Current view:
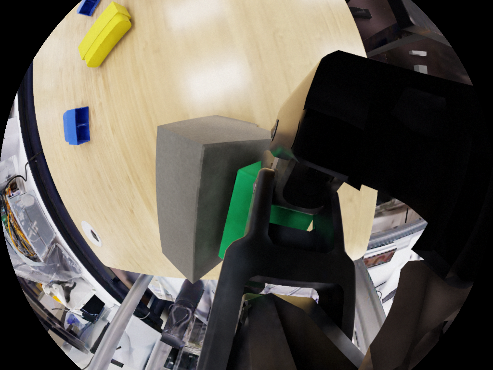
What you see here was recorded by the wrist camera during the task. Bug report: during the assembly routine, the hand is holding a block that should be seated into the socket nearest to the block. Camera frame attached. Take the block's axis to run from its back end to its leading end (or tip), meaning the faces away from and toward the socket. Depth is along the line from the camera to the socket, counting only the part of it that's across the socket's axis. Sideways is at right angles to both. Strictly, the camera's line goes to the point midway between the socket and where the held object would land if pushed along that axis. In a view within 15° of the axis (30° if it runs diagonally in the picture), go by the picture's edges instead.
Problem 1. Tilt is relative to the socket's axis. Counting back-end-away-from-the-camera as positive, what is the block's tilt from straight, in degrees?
4 degrees
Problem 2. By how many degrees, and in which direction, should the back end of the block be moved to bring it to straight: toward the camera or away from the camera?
4°, toward the camera
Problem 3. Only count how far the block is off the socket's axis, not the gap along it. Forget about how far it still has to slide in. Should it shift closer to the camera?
No
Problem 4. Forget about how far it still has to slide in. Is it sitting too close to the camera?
Yes
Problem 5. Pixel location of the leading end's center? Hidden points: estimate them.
[240, 210]
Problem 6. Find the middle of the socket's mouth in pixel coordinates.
[242, 212]
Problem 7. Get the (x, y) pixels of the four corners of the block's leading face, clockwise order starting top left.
[237, 169], [264, 158], [241, 234], [217, 256]
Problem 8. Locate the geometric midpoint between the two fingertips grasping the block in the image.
[264, 207]
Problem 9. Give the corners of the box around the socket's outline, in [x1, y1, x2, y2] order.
[218, 163, 267, 256]
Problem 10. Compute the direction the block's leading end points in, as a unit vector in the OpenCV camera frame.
[-0.84, -0.41, 0.36]
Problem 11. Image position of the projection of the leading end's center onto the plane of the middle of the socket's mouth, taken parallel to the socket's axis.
[235, 207]
